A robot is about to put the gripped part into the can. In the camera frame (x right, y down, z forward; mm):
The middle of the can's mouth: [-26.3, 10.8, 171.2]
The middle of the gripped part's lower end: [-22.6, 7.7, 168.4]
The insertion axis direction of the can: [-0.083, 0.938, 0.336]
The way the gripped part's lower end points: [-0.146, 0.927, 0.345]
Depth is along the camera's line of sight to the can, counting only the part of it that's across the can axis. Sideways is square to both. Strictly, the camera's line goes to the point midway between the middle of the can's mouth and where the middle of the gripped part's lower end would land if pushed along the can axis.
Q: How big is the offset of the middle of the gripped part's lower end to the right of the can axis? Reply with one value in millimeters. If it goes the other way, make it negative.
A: 3
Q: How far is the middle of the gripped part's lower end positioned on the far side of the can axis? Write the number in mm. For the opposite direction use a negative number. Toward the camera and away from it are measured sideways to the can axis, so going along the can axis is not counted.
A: -2
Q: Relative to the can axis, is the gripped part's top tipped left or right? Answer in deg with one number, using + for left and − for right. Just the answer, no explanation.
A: -3
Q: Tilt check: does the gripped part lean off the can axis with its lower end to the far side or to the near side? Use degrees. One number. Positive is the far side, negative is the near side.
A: 1
